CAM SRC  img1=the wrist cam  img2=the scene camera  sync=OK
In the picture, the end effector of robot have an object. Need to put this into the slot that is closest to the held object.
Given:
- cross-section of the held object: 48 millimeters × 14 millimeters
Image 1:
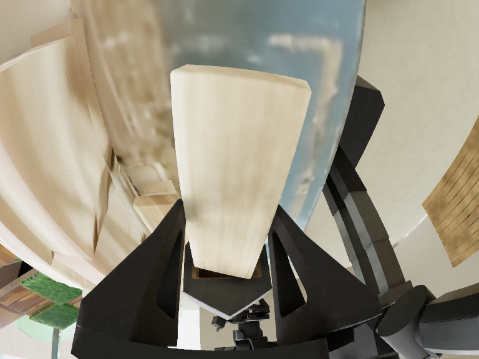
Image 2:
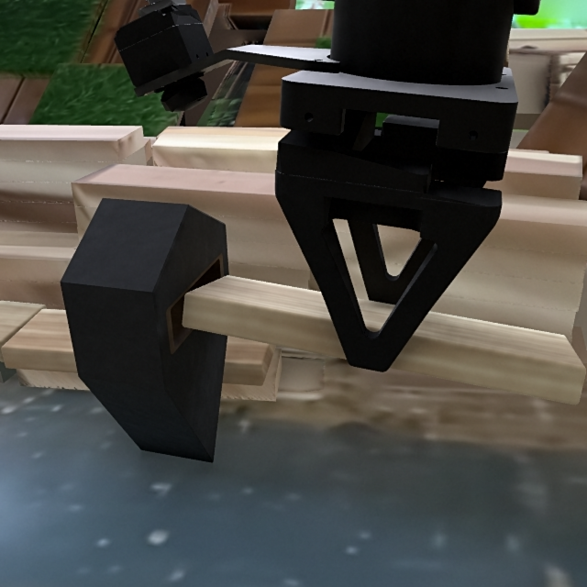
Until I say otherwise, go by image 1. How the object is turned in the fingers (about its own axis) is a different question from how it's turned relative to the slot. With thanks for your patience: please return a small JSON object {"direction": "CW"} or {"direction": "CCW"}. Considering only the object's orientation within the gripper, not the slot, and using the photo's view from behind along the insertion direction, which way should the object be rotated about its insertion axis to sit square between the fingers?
{"direction": "CCW"}
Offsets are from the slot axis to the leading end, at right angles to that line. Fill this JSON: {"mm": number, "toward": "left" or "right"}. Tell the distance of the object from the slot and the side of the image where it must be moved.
{"mm": 2.7, "toward": "right"}
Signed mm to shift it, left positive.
-2.7 mm
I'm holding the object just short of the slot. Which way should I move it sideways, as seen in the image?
Right.
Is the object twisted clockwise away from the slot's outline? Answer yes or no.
Yes
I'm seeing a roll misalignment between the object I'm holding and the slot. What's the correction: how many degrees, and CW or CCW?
16° CCW
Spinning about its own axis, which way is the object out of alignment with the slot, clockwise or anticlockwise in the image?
It's out clockwise.
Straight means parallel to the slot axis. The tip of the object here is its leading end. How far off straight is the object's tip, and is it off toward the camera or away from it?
4°, toward the camera
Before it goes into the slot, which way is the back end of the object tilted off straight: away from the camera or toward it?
The back end is tilted 4° away from the camera.
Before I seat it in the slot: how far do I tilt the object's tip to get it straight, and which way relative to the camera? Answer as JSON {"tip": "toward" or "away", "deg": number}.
{"tip": "away", "deg": 4}
